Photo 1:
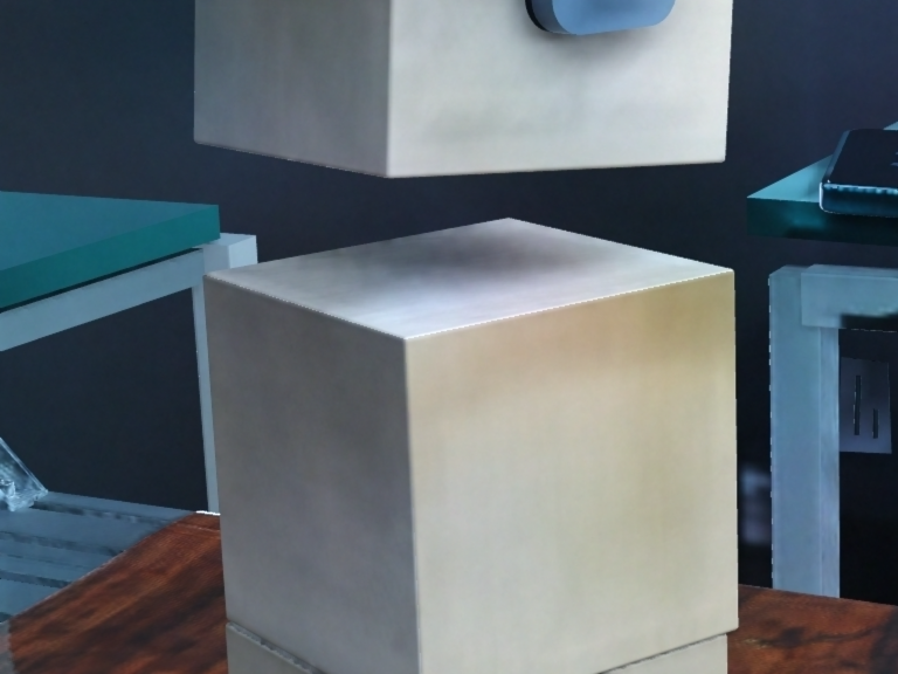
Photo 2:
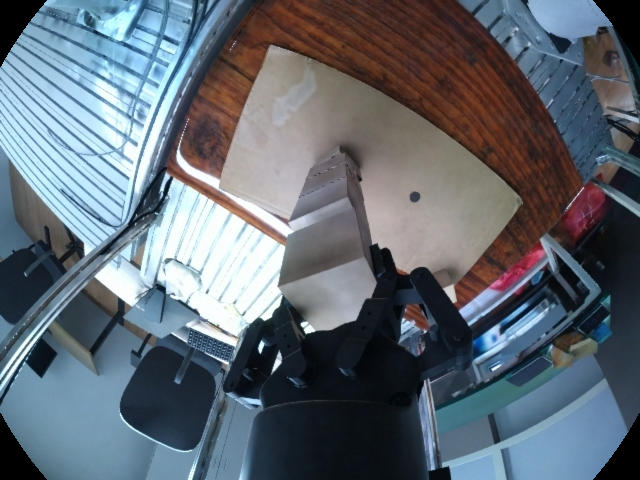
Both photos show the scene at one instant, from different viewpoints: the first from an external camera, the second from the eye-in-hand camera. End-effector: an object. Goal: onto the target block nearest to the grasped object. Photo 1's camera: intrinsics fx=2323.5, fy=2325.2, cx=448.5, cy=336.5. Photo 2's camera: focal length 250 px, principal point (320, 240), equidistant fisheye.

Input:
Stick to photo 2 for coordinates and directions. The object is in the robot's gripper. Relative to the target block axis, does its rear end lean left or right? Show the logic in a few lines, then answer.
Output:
Leading end at (335, 248)
50 mm back along its center line: (338, 292)
If it were straight, that would be at (333, 288)
The difference has a component of 5.0 px right
At about 1.46 px/mm, that's 5.0 / 1.46 = 3.4 mm
Its rear end leans asin(3.4 / 50) = 4° that way, so its leading end points left
Answer: Right

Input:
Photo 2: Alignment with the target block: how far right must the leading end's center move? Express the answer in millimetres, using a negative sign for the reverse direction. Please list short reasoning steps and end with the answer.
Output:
Leading end at (335, 248), target block at (331, 237)
Gap along the axis ≈ 18.0 mm
Pushed straight on, it lands at (336, 237)
Its miss has a component of 4.1 px right
Scale that way ≈ 1.11 px/mm
Offset = 4.1 / 1.11 = 3.7 mm
Answer: -3.7

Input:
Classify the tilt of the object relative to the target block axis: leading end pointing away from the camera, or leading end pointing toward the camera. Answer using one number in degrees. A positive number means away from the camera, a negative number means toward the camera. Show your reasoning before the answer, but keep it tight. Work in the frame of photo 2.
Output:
If it were straight, the object would be seen about 33° from end-on
It's seen about 38° from end-on
Its rear end leans 38 - 33 = 5° away from the camera, so its leading end points toward the camera
Answer: -5

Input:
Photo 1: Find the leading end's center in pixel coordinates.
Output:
(453, 152)

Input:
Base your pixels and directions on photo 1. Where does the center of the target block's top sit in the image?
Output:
(462, 271)

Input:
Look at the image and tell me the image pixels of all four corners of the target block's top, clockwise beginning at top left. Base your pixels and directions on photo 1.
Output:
(198, 272), (509, 216), (738, 269), (403, 339)

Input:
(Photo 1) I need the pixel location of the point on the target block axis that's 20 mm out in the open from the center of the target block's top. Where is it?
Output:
(457, 143)

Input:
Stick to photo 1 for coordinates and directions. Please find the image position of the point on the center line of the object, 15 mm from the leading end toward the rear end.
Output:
(455, 55)

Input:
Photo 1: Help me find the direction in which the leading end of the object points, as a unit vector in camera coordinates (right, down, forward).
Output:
[-0.02, 0.99, 0.17]

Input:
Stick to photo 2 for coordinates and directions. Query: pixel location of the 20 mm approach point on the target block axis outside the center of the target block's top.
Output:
(331, 249)

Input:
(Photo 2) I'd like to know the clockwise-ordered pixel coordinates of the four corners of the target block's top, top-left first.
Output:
(287, 222), (348, 196), (374, 252), (318, 272)

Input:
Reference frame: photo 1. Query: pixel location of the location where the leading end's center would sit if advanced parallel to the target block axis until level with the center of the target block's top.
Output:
(458, 266)

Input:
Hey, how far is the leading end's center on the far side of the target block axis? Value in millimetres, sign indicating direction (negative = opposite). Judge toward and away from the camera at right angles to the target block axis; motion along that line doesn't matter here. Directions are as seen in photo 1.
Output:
3.7

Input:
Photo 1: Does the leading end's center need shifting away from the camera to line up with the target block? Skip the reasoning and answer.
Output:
No

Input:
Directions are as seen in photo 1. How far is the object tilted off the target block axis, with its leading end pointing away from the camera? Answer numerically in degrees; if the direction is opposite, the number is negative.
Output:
-4

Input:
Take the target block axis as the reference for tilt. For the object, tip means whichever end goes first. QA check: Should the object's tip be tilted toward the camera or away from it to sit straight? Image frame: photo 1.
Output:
The tip should be tilted 4° away from the camera.
